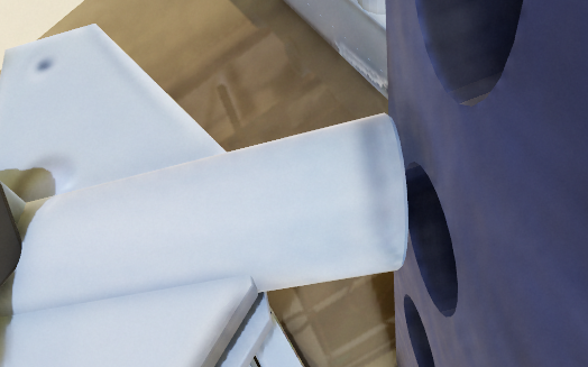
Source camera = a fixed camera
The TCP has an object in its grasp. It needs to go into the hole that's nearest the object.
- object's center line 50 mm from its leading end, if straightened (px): [114, 288]
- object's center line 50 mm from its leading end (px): [104, 254]
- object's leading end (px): [392, 194]
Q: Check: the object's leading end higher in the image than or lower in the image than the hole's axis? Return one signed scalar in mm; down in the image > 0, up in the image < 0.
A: -8.5
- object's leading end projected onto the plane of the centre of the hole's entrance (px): [415, 187]
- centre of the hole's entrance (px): [428, 242]
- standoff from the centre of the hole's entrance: 3.3 mm
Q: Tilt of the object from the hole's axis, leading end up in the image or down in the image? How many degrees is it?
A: down, 7 degrees
